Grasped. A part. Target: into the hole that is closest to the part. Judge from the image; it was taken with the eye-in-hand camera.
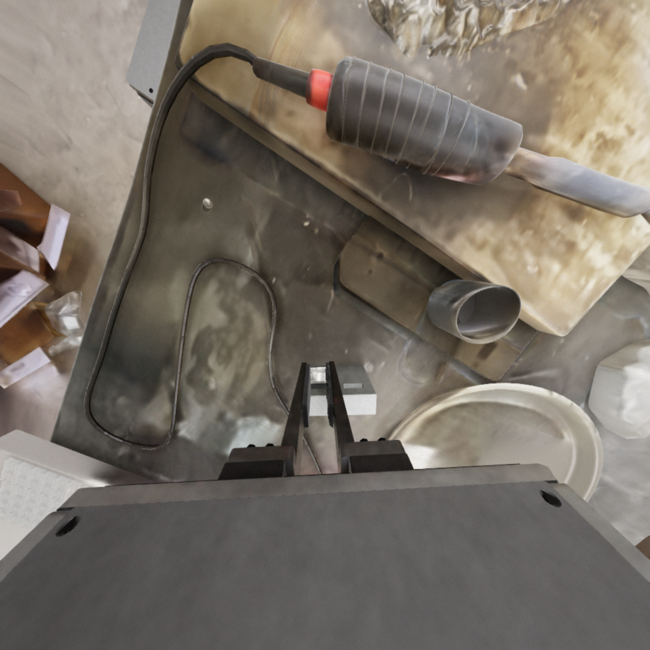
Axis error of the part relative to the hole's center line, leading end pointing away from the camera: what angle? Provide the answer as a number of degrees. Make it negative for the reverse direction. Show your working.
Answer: If it were straight, the part would be seen about 60° from end-on
It's seen about 79° from end-on
Its rear end leans 79 - 60 = 19° further from the camera, so its leading end points nearer to the camera
Answer: -19
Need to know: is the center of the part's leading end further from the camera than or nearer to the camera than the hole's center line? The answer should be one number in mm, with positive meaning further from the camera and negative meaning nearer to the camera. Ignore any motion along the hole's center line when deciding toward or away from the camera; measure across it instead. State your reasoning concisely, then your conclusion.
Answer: Leading end at [318, 382], hole at [319, 386]
Gap along the axis ≈ 7.3 mm
Pushed straight in, it lands at [318, 390]
Its miss has a component of 4.0 px nearer to the camera
Scale that way ≈ 0.64 px/mm
Offset = 4.0 / 0.64 = 6.2 mm
Answer: -6.2
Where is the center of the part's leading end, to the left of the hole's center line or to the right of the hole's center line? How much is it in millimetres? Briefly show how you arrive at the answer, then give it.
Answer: Leading end at [318, 382], hole at [319, 386]
Gap along the axis ≈ 7.3 mm
Pushed straight in, it lands at [318, 390]
Its miss has a component of 0.7 px to the left
Scale that way ≈ 1.15 px/mm
Offset = 0.7 / 1.15 = 0.6 mm
Answer: 0.6 mm left
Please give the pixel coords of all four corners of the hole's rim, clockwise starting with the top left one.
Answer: [309, 384], [329, 384], [330, 388], [308, 389]
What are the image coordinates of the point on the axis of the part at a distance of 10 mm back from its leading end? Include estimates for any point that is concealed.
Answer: [318, 370]
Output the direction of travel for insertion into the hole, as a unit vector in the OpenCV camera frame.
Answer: [0.02, 0.97, 0.24]
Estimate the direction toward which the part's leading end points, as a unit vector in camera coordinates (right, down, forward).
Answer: [0.04, 0.99, -0.11]
